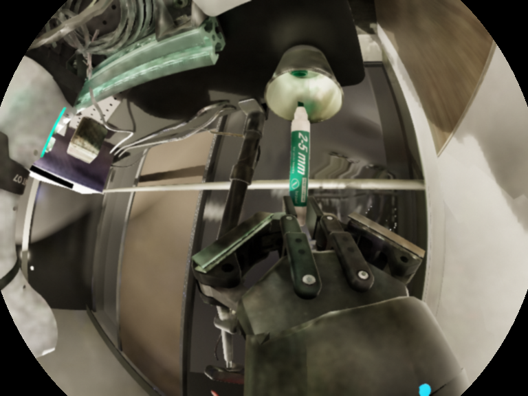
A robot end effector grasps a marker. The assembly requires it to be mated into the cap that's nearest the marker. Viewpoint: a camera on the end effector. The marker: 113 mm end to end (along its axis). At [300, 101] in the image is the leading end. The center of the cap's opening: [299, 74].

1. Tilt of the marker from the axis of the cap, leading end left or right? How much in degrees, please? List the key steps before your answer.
Leading end at [300, 101]
50 mm back along its center line: [299, 153]
If it were straight, that would be at [299, 154]
The difference has a component of 0.3 px left
At about 1.09 px/mm, that's 0.3 / 1.09 = 0.3 mm
Its back end leans asin(0.3 / 50) = 0° that way
Answer: 0 degrees

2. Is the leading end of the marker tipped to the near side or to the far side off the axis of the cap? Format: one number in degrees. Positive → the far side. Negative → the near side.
13
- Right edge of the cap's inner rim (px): [306, 74]
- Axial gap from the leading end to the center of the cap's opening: 29.7 mm
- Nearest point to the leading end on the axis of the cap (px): [300, 102]
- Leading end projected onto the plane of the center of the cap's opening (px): [299, 72]
